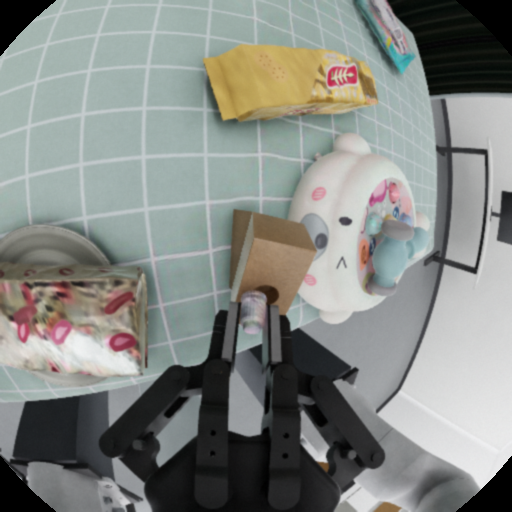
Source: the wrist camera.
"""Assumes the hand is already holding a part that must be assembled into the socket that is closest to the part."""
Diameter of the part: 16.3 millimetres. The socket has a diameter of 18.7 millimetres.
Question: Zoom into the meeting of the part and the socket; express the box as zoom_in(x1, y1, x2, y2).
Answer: zoom_in(200, 250, 300, 350)
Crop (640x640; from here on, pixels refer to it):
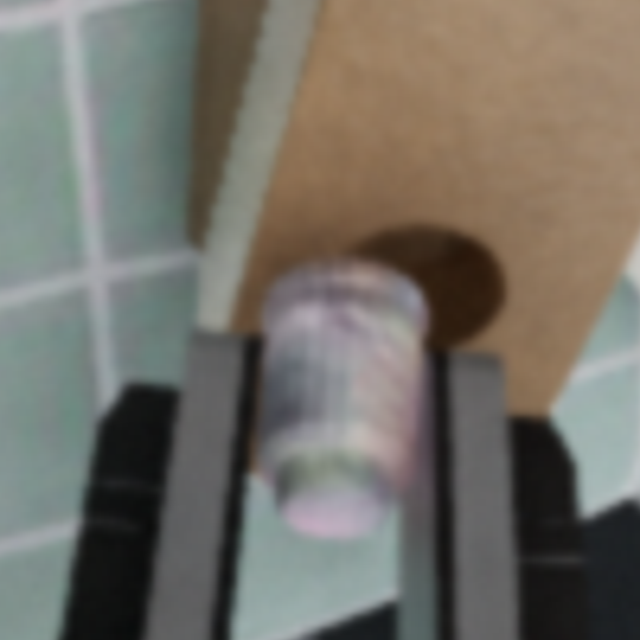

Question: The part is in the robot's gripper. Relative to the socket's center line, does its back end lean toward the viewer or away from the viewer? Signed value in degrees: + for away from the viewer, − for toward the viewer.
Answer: 4

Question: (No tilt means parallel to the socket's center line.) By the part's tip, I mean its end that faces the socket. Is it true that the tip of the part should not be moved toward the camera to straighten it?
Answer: Yes

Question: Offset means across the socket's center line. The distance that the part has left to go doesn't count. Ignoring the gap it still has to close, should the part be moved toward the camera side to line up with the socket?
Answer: No

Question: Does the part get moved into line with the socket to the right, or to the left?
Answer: right

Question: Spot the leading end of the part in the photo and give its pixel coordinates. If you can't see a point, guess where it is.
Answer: [345, 308]

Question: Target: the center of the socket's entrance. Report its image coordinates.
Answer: [415, 294]

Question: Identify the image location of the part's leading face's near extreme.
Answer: [339, 252]

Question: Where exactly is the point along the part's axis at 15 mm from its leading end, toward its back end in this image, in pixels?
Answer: [337, 429]

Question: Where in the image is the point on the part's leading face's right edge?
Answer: [427, 307]

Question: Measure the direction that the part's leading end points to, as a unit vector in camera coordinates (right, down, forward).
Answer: [0.04, -0.62, 0.78]

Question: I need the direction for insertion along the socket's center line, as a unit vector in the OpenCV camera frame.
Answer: [-0.03, -0.56, 0.83]

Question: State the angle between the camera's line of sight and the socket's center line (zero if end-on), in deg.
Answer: 44

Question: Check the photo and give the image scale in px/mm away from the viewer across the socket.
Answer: 6.9

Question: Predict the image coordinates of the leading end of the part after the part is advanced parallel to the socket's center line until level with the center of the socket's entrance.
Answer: [344, 287]
